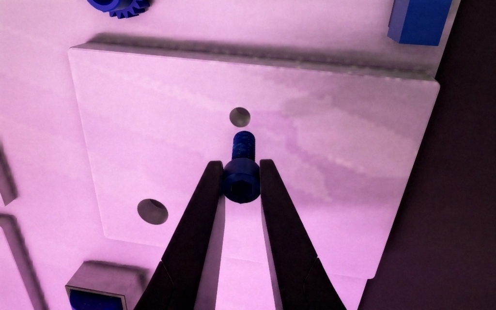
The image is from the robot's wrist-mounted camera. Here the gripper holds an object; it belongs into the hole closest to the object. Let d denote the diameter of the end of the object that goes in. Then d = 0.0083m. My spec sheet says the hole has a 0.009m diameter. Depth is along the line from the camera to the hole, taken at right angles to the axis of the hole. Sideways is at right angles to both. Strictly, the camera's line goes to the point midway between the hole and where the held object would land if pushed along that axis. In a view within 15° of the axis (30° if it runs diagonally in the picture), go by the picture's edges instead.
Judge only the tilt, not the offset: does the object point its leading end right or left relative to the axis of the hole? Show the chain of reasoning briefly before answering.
Leading end at (244, 139)
20 mm back along its center line: (242, 171)
If it were straight, that would be at (234, 165)
The difference has a component of 9.5 px right
At about 3.03 px/mm, that's 9.5 / 3.03 = 3.1 mm
Its back end leans asin(3.1 / 20) = 9° that way, so its leading end points left
Final answer: Left
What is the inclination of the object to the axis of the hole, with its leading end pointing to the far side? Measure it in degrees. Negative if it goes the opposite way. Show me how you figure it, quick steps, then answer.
Leading end at (244, 139)
20 mm back along its center line: (242, 171)
If it were straight, that would be at (234, 165)
The difference has a component of 4.1 px to the far side
At about 2.57 px/mm, that's 4.1 / 2.57 = 1.6 mm
Its back end leans asin(1.6 / 20) = 5° that way, so its leading end points to the near side
Final answer: -5
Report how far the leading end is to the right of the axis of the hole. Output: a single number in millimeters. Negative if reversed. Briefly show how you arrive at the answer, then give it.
Leading end at (244, 139), hole at (240, 117)
Gap along the axis ≈ 16.9 mm
Pushed straight in, it lands at (250, 122)
Its miss has a component of 11.6 px right
Scale that way ≈ 2.35 px/mm
Offset = 11.6 / 2.35 = 4.9 mm
Final answer: 4.9
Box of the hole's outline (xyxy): [229, 107, 250, 127]
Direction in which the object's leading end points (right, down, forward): [0.03, -0.58, 0.81]
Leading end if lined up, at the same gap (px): (232, 133)
